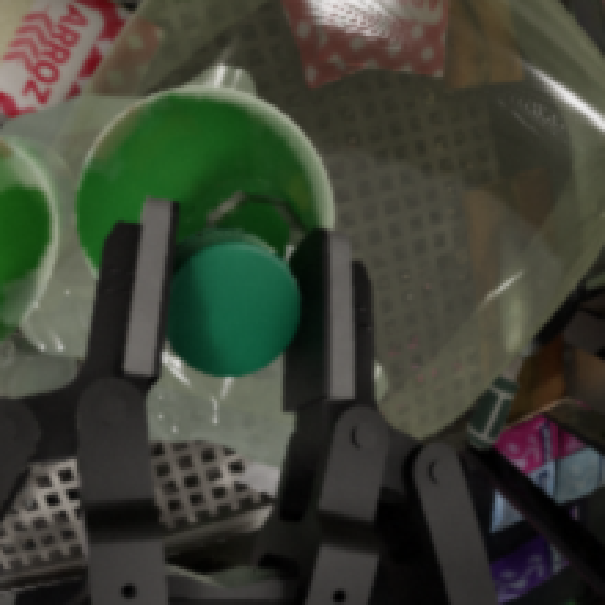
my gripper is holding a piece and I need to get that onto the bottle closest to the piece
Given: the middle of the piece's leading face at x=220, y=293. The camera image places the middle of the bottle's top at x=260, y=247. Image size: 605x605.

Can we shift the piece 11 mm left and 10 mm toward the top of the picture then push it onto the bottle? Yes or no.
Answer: No. That move goes the wrong way. Shift the piece 11 mm right and 10 mm toward the top of the picture. Then guide it straight on.

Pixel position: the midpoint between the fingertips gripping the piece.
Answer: x=237, y=257

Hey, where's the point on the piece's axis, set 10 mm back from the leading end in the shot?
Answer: x=228, y=304

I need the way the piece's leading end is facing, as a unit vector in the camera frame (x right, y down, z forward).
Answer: [-0.07, -0.26, 0.96]

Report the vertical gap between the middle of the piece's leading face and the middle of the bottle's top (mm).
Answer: 5

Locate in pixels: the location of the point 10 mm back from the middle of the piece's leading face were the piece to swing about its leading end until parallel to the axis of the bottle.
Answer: x=229, y=303
